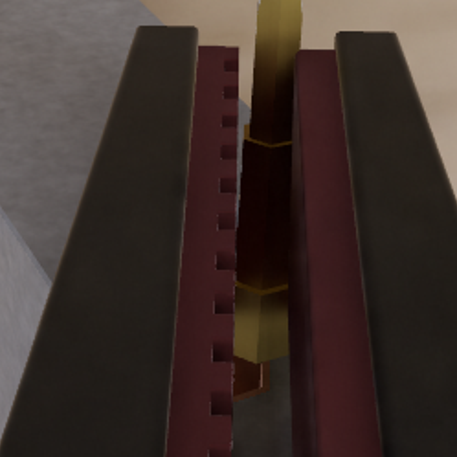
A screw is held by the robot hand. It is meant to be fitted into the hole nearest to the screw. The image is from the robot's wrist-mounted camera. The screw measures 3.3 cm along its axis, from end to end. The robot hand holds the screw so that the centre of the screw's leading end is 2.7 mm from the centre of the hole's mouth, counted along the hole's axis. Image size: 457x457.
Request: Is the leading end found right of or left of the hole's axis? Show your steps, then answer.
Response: Leading end at (256, 340), hole at (222, 368)
Gap along the axis ≈ 2.7 mm
Pushed straight in, it lands at (255, 368)
Its miss has a component of 32.5 px right
Scale that way ≈ 12.61 px/mm
Offset = 32.5 / 12.61 = 2.6 mm
=> right
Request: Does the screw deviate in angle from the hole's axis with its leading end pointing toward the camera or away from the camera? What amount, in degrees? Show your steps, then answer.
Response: If it were straight, the screw would be seen about 51° from end-on
It's seen about 56° from end-on
Its rear end leans 56 - 51 = 5° away from the camera, so its leading end points toward the camera
=> 5° toward
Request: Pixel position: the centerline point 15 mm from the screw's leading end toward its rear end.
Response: (268, 169)
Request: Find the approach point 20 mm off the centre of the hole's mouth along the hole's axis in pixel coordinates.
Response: (234, 152)
